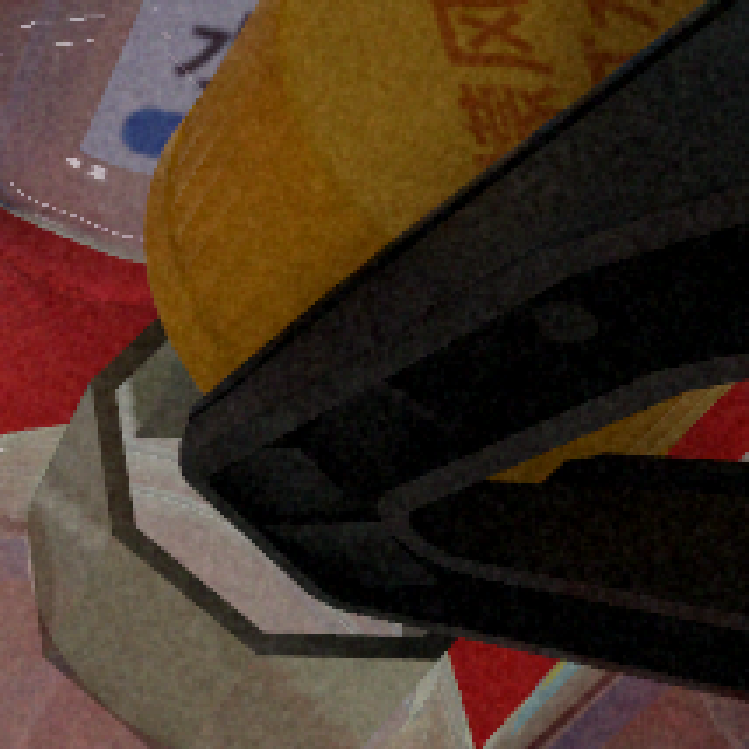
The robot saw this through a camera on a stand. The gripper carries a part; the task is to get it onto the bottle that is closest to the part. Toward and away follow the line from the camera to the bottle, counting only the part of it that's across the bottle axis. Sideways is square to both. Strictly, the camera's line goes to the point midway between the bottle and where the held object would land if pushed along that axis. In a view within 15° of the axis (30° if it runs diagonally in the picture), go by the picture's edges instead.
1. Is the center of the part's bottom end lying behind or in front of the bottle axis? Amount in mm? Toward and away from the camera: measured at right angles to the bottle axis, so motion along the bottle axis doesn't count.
9.1 mm behind
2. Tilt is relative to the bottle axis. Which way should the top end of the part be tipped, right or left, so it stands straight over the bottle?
It should be tipped left.
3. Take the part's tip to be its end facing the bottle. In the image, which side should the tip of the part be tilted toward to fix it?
Right
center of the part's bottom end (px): (418, 280)
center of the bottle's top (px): (311, 463)
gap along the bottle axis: 7.4 mm
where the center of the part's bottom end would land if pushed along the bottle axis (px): (371, 351)
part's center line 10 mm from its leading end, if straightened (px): (489, 174)
